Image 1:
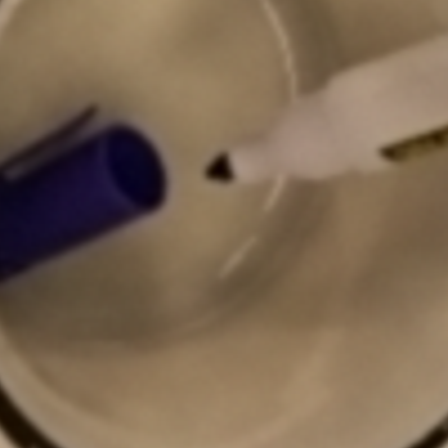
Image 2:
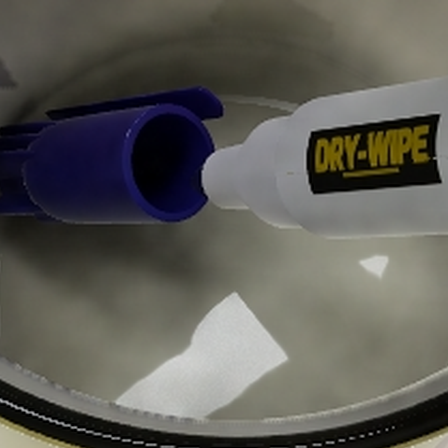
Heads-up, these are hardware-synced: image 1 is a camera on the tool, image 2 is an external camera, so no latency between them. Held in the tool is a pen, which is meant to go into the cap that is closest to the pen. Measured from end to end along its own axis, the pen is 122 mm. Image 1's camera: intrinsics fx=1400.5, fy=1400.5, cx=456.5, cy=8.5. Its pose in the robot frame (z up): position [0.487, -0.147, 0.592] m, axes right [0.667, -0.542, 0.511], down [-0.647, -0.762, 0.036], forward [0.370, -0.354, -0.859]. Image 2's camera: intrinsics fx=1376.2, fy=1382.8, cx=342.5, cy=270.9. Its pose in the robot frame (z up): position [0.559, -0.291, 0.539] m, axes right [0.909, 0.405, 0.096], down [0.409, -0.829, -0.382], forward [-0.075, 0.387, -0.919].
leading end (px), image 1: (206, 174)
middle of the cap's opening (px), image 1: (135, 167)
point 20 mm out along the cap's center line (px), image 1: (231, 118)
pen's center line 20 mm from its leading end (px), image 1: (308, 139)
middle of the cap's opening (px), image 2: (172, 163)
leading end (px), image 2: (195, 182)
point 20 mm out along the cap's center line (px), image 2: (271, 155)
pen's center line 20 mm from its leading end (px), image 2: (287, 172)
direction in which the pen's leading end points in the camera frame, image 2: [-0.61, 0.00, 0.80]
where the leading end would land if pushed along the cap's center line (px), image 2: (140, 185)
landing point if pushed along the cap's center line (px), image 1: (151, 201)
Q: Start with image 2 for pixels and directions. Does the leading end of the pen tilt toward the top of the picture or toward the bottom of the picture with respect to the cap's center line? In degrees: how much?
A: down, 1°
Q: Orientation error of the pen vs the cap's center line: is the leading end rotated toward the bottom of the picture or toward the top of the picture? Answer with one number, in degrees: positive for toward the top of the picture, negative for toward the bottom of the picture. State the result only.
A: -1
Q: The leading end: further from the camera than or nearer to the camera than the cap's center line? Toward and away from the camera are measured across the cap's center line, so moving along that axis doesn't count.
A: nearer
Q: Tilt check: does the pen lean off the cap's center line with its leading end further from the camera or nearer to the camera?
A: further
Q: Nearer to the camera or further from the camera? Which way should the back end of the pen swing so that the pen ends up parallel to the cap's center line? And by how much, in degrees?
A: further, 7°
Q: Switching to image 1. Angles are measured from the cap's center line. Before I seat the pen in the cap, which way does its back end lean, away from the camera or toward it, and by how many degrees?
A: Toward the camera, by 4 degrees.
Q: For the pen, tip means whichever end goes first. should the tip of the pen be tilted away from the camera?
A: no
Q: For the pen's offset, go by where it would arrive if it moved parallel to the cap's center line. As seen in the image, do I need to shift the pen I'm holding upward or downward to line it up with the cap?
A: upward
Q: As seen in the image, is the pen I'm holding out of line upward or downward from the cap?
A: downward
